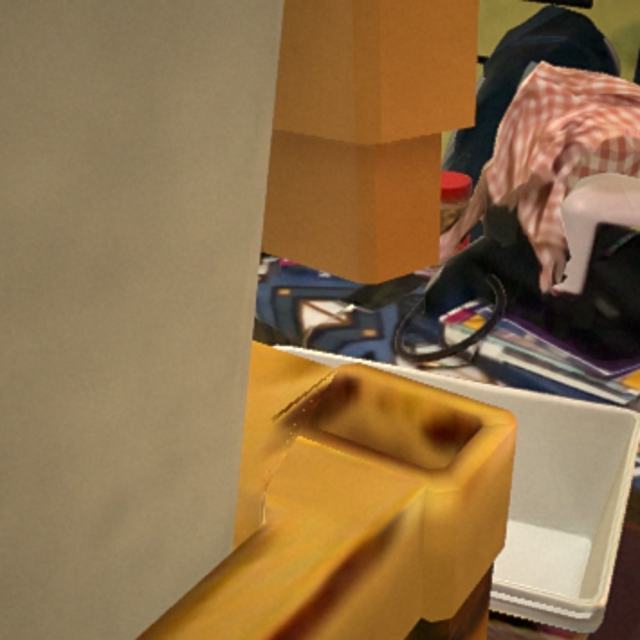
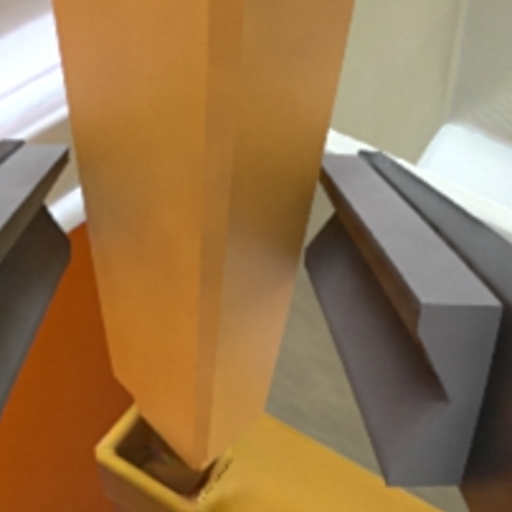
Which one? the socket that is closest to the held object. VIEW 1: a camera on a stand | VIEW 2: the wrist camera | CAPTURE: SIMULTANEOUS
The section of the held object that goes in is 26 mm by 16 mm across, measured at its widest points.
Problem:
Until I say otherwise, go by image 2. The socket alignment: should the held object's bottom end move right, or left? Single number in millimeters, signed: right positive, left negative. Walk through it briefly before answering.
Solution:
Leading end at (187,420), socket at (163,454)
Gap along the axis ≈ 28.3 mm
Pushed straight in, it lands at (186,467)
Its miss has a component of 22.9 px right
Scale that way ≈ 3.37 px/mm
Offset = 22.9 / 3.37 = 6.8 mm
Answer: -6.8

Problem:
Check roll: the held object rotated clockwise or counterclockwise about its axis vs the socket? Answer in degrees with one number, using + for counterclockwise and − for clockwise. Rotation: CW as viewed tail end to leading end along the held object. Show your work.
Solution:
Across its leading end, its midline runs from (163,438) to (209,402)
Matched to the socket, that would run from (169,443) to (204,397)
So it's rolled about 14° clockwise
Answer: -14

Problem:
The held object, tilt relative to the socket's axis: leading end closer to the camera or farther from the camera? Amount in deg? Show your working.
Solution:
Leading end at (187,420)
50 mm back along its center line: (188,325)
If it were straight, that would be at (187,300)
The difference has a component of 23.7 px closer to the camera
At about 3.83 px/mm, that's 23.7 / 3.83 = 6.2 mm
Its tail end leans asin(6.2 / 50) = 7° that way, so its leading end points farther from the camera
Answer: farther, 7°

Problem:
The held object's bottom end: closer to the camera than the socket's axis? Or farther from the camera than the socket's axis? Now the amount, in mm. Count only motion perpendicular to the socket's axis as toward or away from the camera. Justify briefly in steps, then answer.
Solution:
Image 2: leading end at (187,420), socket at (163,454)
Image 1: leading end at (348,255), socket at (394,421)
Let g be the gap along the axis, d the offset away from image 2's camera, and s the offset to the right in image 2
s ≈ 6.8 mm
In image 2 it looks 8.7 mm out along the axis: 0.45 g + 0.89 d - 0.03 s = 8.7
In image 1 it looks 25.4 mm out along the axis: 0.82 g - 0.56 d - 0.06 s = 25.4
Solving: g = 28.5 mm, d = -4.4 mm
Answer: closer, 4.4 mm
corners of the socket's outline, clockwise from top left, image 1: (298,421), (354,376), (489,420), (440,474)
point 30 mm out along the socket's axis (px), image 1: (395,254)
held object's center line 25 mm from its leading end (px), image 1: (343,80)
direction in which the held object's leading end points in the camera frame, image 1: [0.01, 0.88, 0.47]
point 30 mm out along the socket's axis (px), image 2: (160,403)
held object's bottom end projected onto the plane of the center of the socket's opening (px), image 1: (352,408)

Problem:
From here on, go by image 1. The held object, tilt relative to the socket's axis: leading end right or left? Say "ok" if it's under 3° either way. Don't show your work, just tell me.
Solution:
ok

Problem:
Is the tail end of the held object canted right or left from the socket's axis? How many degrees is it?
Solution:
0°
